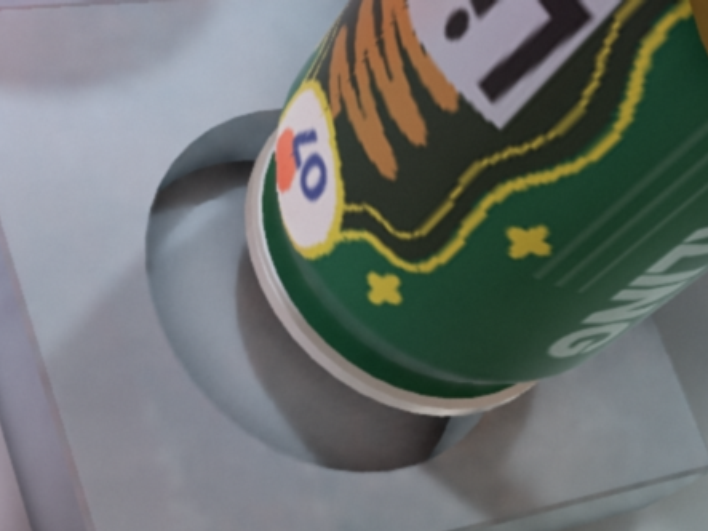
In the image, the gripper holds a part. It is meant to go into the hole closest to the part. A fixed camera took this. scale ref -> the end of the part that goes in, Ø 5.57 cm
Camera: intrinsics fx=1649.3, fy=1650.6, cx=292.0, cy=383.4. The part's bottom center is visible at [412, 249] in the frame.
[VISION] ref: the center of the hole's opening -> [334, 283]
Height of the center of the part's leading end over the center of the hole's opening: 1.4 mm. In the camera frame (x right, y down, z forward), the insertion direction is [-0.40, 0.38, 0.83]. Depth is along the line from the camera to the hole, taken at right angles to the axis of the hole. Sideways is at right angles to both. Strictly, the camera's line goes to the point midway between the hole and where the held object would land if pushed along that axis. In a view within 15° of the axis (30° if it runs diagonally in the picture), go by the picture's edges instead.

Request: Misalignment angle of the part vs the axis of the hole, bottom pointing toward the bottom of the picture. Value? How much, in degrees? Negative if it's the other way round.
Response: 1
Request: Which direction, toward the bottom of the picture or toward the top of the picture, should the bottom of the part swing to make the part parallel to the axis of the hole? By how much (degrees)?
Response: 1° up
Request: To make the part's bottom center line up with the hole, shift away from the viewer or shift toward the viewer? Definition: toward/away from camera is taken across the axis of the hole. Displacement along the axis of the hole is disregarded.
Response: toward
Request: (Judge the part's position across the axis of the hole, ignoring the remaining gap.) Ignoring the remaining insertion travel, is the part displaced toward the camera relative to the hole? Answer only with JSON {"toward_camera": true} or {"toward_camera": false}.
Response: {"toward_camera": false}
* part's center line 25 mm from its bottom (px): [496, 163]
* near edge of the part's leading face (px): [307, 355]
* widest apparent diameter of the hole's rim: 400 px
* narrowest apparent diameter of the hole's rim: 319 px
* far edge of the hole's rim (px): [442, 178]
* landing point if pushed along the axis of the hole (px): [407, 254]
